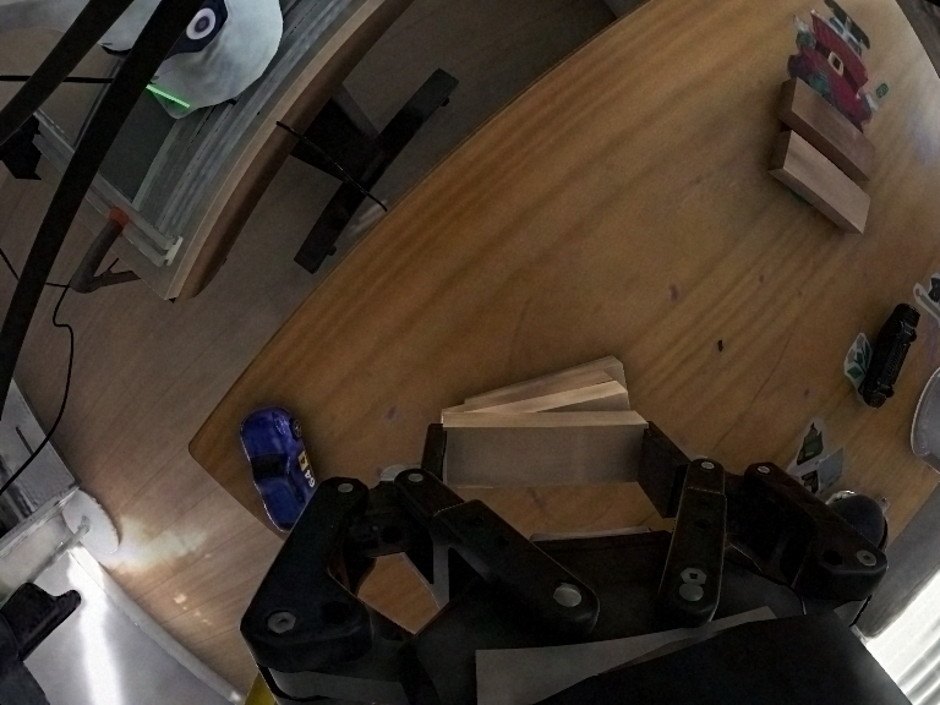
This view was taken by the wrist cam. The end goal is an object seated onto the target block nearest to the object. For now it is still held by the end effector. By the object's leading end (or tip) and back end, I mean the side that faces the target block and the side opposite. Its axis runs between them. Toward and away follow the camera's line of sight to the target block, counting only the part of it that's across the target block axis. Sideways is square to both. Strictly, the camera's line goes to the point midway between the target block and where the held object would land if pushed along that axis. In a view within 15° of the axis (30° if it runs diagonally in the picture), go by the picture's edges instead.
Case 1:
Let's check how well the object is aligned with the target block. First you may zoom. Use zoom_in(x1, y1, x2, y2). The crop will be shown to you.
zoom_in(370, 260, 690, 580)
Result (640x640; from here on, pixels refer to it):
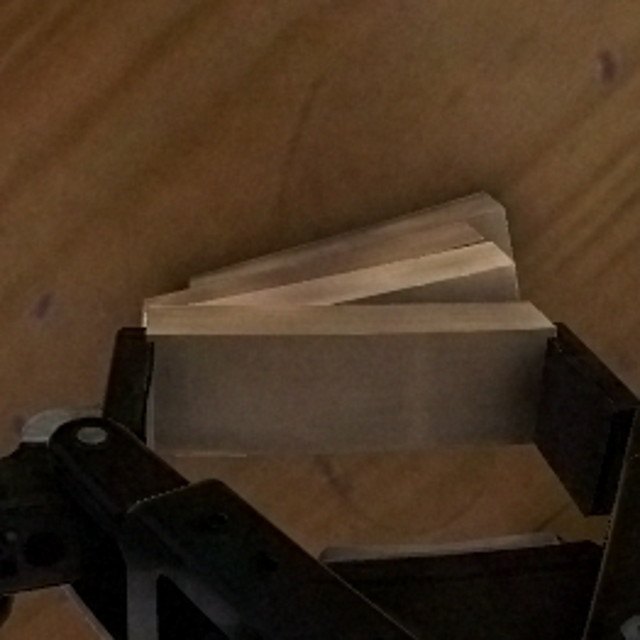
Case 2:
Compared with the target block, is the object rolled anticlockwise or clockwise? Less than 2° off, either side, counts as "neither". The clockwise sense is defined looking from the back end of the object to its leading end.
Clockwise
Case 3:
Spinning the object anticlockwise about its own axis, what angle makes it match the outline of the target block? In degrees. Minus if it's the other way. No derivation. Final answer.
12
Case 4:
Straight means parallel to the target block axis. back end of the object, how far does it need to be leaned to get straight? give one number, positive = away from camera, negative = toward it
+2°
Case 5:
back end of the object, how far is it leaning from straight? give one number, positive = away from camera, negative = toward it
-2°
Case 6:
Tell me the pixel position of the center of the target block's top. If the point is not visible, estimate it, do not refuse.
(340,359)
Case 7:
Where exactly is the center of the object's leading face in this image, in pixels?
(342,362)
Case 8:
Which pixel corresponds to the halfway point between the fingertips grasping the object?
(339,354)
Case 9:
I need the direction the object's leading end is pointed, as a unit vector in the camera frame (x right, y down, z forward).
[-0.01, -0.22, 0.98]
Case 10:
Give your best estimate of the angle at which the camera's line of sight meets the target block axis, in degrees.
28°
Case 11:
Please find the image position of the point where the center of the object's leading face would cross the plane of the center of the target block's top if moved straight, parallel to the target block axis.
(341,358)
